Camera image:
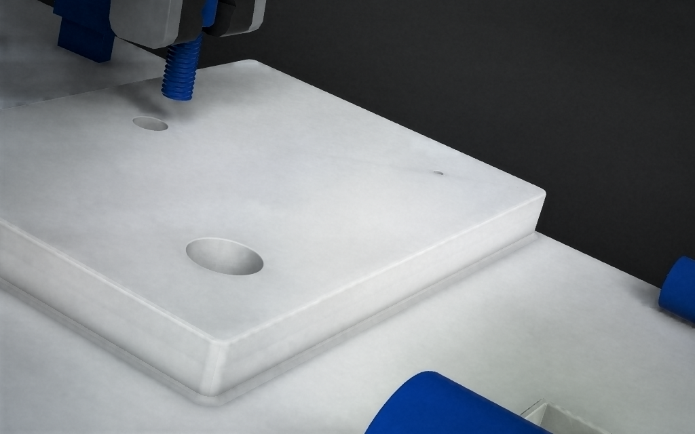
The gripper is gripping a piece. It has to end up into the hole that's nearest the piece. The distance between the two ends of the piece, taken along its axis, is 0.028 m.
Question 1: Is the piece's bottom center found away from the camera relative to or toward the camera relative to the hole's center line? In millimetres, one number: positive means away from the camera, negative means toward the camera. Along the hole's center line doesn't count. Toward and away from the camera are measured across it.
1.5
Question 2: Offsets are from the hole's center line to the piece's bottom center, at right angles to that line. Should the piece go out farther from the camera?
No
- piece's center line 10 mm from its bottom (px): (182, 58)
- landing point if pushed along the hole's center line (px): (170, 125)
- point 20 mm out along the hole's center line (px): (165, 50)
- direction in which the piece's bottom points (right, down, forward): [-0.20, 0.91, 0.36]
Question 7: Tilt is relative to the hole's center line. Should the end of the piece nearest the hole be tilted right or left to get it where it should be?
left
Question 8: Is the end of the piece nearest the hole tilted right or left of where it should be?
right
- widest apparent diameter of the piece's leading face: 32 px
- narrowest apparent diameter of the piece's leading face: 10 px
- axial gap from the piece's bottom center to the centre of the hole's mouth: 8.4 mm
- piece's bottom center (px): (176, 95)
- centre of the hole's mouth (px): (150, 123)
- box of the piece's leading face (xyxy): [160, 89, 191, 100]
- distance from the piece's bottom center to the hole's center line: 5.2 mm
